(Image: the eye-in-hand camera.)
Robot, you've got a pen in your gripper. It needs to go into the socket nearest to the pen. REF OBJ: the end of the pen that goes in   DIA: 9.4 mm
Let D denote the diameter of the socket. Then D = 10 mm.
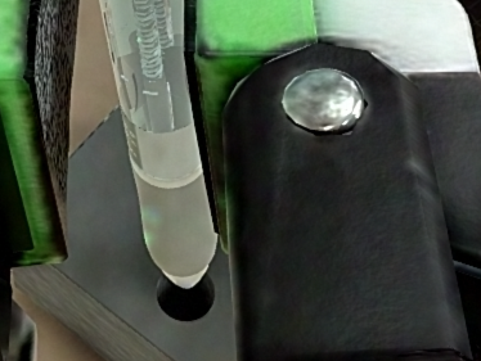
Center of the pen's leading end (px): (186, 279)
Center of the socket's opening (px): (185, 292)
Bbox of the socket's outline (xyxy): [156, 264, 215, 321]
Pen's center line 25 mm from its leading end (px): (179, 223)
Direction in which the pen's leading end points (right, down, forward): [0.04, 0.54, 0.84]
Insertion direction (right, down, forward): [-0.04, 0.57, 0.82]
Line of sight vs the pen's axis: 18.8°
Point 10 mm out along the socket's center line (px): (187, 270)
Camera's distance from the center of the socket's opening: 22.5 cm
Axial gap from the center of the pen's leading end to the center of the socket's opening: 6 mm
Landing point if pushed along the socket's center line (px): (185, 293)
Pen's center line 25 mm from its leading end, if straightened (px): (193, 217)

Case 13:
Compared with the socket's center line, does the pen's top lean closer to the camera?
Yes

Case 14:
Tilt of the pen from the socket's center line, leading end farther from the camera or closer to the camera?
Farther

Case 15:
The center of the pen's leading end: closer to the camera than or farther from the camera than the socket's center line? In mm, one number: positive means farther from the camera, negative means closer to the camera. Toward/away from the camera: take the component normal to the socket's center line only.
0

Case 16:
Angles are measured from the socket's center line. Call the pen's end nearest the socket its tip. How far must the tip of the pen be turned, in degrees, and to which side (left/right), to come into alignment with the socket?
4.4 degrees, left
